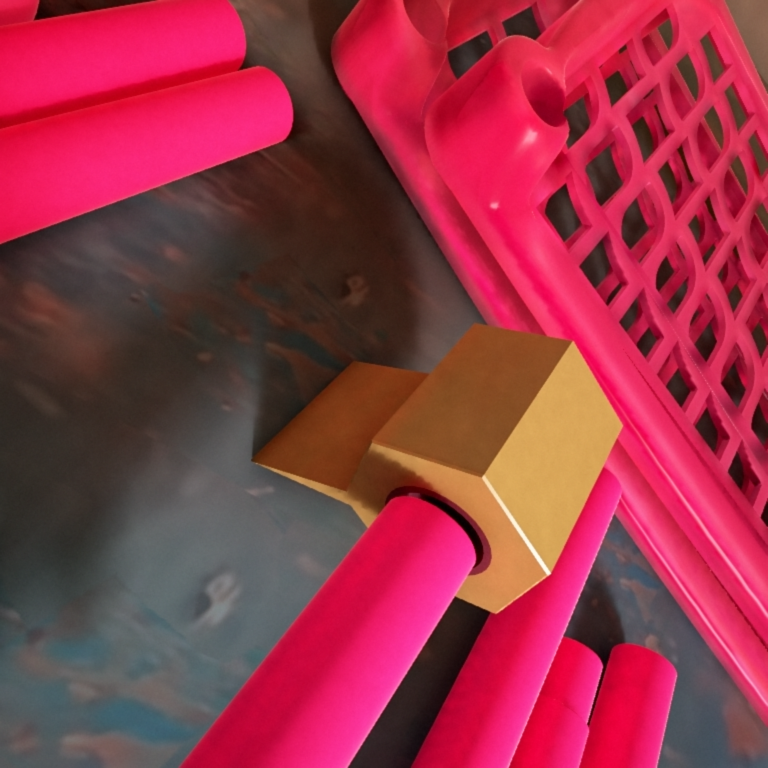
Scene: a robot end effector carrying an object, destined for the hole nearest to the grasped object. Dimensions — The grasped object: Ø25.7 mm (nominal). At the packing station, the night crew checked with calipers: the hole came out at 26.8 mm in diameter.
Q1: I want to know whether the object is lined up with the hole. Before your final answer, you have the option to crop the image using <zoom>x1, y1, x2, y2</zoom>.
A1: <zoom>90, 348, 510, 768</zoom>
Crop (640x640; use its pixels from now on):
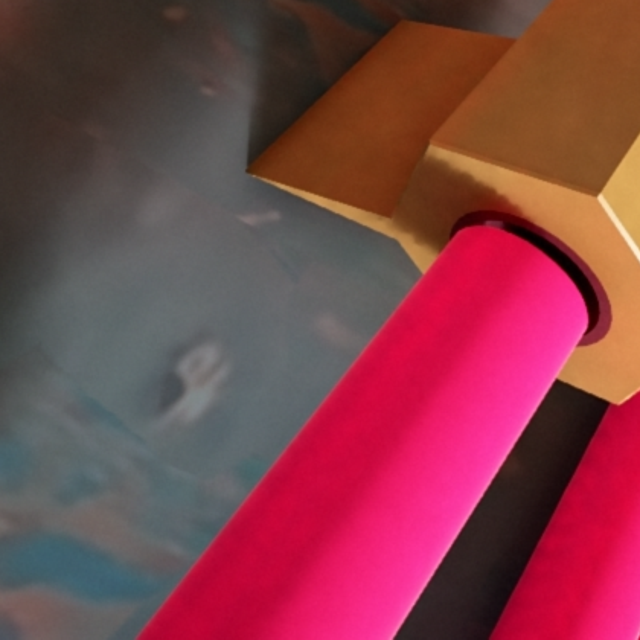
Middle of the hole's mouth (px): (527, 280)
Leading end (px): (518, 282)
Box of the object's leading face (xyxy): [453, 224, 589, 338]
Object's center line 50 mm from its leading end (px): (324, 557)
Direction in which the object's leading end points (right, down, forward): [0.56, -0.59, 0.58]
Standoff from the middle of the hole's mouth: 4.5 mm
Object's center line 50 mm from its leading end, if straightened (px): (331, 557)
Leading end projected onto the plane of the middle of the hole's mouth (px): (531, 263)
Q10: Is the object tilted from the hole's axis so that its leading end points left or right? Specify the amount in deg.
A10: Right, 1°
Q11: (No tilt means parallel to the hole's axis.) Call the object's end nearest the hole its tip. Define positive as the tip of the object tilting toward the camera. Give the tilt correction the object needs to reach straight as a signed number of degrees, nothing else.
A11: -3
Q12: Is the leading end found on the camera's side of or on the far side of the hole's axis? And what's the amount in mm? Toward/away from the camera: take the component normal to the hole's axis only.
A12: Camera's side, 5.2 mm
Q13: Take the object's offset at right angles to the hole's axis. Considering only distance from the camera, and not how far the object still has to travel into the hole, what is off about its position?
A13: It is too close to the camera
